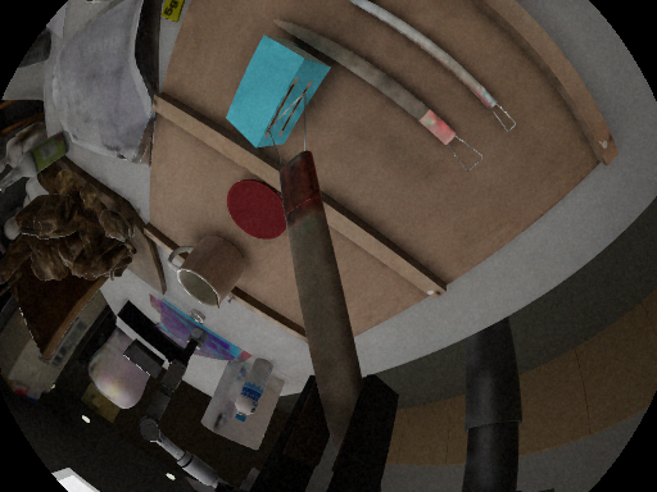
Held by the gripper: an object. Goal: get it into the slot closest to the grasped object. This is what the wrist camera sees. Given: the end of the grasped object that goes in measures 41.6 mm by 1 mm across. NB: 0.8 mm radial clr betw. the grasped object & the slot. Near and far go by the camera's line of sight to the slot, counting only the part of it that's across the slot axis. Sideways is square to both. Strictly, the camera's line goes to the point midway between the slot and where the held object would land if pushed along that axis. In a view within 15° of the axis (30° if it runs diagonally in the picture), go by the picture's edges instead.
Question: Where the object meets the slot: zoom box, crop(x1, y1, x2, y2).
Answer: crop(220, 30, 510, 320)
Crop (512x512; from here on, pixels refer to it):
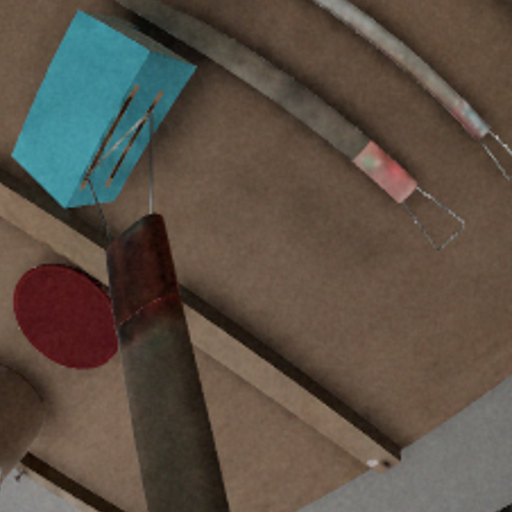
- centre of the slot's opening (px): [106, 139]
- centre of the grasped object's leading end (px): [117, 143]
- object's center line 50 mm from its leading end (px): [133, 239]
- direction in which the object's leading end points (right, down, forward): [-0.21, -0.94, 0.27]
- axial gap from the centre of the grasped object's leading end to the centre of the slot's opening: 7 mm
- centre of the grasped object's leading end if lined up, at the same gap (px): [117, 148]
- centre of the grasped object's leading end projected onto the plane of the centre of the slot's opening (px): [106, 134]
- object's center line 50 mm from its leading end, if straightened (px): [204, 219]
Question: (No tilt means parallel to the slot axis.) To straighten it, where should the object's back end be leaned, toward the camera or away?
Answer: It should be leaned away from the camera.
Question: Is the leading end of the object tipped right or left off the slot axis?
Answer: right
